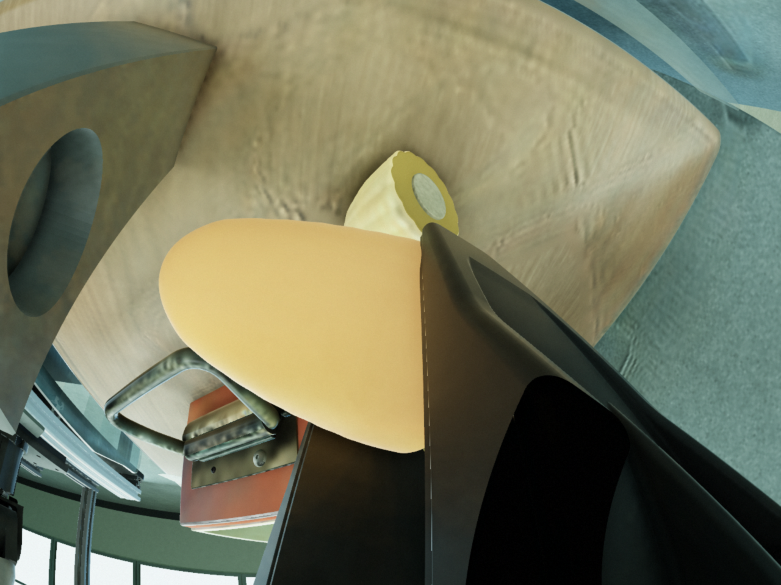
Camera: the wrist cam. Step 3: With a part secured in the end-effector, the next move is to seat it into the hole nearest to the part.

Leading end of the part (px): [163, 265]
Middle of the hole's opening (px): [60, 223]
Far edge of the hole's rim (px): [89, 234]
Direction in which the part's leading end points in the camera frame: [-0.86, -0.32, -0.40]
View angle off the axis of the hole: 63°
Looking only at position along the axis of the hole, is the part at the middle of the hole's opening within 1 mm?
No
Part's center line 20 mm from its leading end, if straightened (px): [285, 303]
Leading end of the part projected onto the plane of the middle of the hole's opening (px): [60, 229]
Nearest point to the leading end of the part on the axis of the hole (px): [164, 259]
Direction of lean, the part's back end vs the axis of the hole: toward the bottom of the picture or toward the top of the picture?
Down
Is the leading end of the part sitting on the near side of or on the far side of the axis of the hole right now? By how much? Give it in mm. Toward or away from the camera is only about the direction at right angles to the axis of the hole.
0.6 mm to the far side
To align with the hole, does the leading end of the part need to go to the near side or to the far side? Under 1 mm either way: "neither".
neither
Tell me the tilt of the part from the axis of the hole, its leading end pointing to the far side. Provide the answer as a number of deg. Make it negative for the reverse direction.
5
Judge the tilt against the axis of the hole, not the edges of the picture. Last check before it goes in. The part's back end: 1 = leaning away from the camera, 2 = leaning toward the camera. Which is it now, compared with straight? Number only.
2
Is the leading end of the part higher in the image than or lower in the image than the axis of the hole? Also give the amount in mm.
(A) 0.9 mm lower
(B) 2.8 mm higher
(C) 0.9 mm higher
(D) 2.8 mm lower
A
